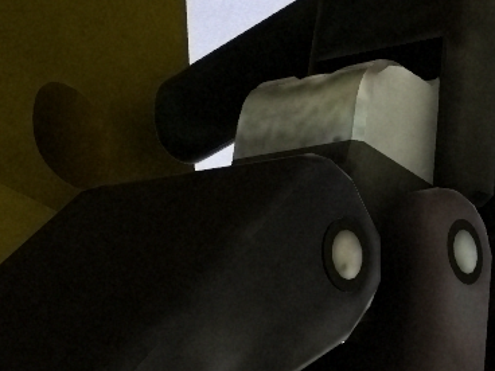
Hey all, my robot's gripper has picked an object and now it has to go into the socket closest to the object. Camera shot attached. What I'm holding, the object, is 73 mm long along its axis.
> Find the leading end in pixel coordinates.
[172, 126]
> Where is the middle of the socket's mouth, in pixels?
[72, 135]
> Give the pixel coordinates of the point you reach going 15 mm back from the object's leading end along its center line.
[254, 77]
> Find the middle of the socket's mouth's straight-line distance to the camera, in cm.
15.2 cm
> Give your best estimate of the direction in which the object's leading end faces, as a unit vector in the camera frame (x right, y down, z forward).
[-0.77, 0.47, 0.44]
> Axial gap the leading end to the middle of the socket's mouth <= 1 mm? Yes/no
no
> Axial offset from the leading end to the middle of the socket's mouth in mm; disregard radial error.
4.7 mm
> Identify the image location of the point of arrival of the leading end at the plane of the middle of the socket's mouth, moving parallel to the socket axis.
[148, 142]
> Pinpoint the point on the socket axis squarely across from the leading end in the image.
[98, 117]
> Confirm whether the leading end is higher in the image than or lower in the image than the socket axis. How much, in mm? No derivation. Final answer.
6.5 mm lower
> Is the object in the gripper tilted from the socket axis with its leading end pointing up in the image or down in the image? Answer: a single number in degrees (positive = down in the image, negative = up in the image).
-1.8
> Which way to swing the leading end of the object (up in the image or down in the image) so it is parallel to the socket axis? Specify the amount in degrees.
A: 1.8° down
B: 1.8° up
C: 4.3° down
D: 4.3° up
A
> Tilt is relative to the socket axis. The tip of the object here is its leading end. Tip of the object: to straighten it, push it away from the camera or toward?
Toward
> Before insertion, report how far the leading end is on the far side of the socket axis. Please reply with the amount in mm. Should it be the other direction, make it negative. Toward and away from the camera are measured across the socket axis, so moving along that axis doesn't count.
13.2
